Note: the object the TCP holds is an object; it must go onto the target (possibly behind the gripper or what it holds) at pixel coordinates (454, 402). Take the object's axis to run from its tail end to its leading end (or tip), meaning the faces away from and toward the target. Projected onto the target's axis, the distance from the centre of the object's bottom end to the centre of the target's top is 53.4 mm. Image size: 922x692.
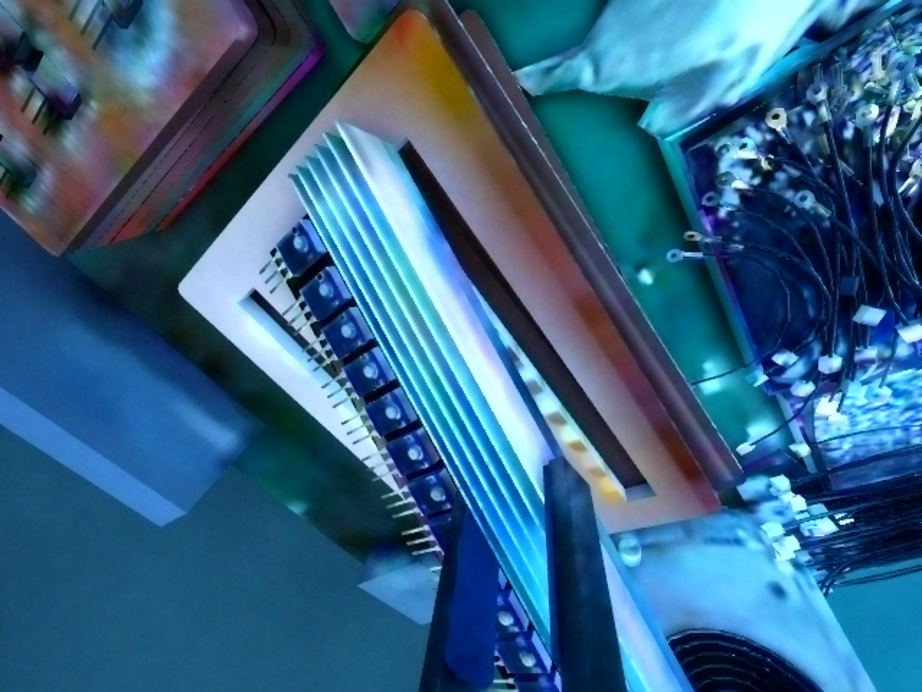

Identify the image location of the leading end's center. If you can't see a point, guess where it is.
(476, 463)

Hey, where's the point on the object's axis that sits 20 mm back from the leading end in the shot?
(457, 488)

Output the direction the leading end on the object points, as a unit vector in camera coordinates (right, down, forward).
[0.41, -0.22, 0.89]

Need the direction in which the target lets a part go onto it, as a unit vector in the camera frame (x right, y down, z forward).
[0.20, -0.53, 0.82]

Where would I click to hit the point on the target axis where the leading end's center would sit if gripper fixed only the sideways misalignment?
(430, 475)

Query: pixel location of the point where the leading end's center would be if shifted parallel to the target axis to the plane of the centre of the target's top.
(491, 389)

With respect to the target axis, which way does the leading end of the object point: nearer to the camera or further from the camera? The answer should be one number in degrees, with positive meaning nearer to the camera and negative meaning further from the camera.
-15.2

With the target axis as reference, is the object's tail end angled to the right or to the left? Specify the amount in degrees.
left, 16.2 degrees

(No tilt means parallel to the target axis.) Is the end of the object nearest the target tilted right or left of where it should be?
right

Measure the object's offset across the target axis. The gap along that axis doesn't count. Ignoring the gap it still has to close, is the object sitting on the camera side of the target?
Yes

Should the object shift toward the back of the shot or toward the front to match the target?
Toward the back

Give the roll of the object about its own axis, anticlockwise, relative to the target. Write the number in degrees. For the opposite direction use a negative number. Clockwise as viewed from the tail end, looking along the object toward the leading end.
0.4
